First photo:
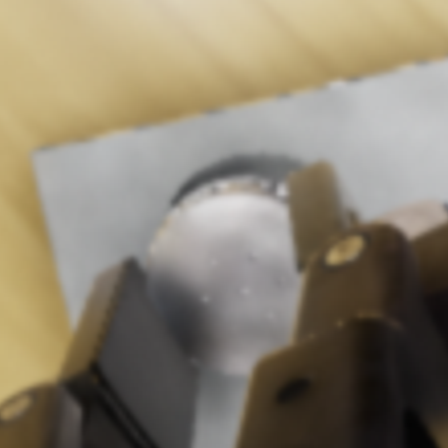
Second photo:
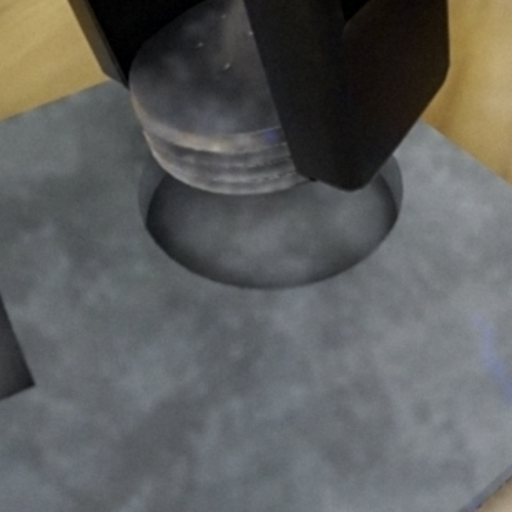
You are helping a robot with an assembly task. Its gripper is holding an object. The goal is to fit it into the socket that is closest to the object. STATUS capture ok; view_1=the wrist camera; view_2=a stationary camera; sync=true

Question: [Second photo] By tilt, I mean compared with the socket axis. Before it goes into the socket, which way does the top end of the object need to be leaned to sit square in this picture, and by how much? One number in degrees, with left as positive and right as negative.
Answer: -8°
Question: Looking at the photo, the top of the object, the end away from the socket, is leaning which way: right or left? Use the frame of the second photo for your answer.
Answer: left
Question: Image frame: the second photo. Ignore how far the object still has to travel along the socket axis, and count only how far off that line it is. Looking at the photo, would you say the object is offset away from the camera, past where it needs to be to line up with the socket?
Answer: Yes
